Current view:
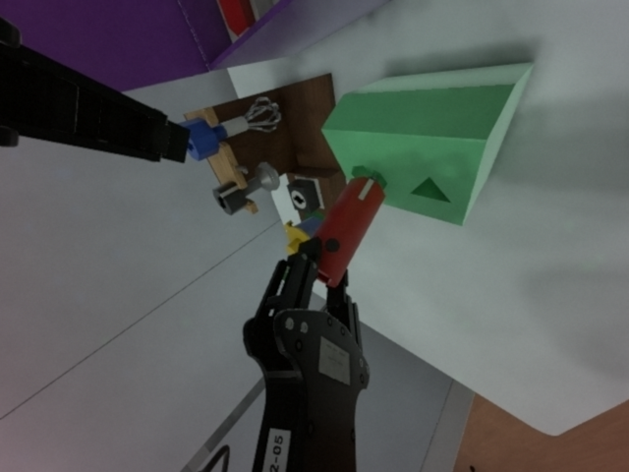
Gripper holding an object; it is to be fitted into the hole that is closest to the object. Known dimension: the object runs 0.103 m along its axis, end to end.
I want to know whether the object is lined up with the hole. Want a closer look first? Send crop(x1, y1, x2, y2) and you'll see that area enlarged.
crop(280, 140, 430, 290)
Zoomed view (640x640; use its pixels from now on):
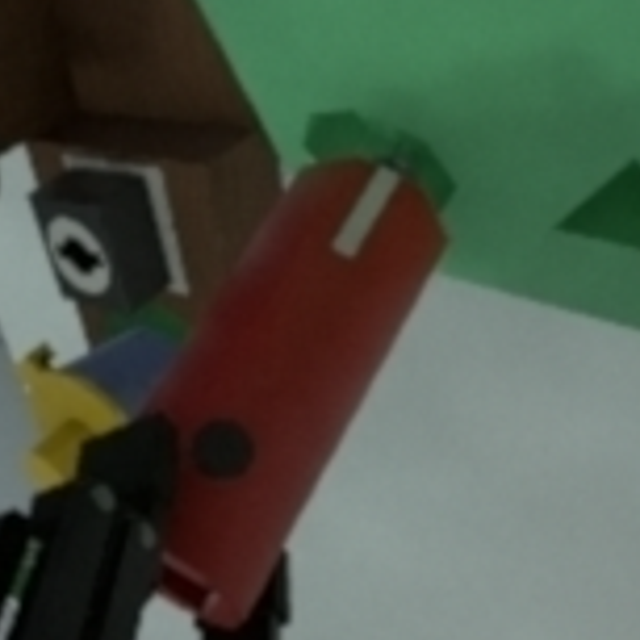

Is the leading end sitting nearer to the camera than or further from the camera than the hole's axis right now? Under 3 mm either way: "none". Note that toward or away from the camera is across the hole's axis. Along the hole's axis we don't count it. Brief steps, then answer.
Leading end at (395, 172), hole at (376, 165)
Gap along the axis ≈ 2.3 mm
Pushed straight in, it lands at (400, 163)
Its miss has a component of 12.7 px nearer to the camera
Scale that way ≈ 2.26 px/mm
Offset = 12.7 / 2.26 = 5.6 mm
Answer: nearer

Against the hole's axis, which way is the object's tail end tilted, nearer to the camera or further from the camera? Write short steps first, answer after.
If it were straight, the object would be seen about 62° from end-on
It's seen about 49° from end-on
Its tail end leans 62 - 49 = 13° nearer to the camera, so its leading end points further from the camera
Answer: nearer

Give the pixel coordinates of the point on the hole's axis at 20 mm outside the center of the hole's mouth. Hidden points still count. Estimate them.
(333, 238)
